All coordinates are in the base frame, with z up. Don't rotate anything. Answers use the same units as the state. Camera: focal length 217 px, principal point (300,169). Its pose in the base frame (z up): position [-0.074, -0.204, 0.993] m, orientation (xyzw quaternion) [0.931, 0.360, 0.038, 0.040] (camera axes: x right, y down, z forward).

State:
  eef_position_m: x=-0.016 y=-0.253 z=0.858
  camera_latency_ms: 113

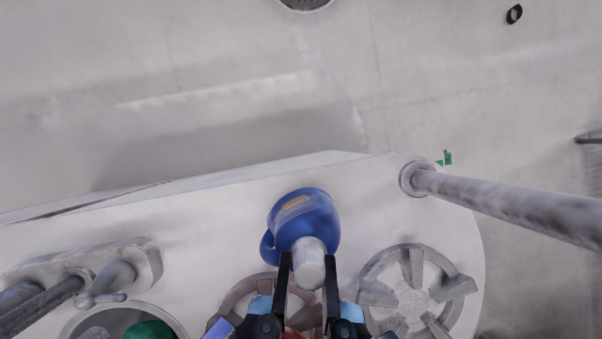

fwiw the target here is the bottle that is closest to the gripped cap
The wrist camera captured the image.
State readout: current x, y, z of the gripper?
x=-0.016 y=-0.253 z=0.858
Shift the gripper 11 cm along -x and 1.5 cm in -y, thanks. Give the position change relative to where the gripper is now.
x=-0.110 y=-0.015 z=0.000
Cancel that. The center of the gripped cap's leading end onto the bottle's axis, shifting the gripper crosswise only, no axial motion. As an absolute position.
x=-0.016 y=-0.253 z=0.858
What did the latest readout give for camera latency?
113 ms
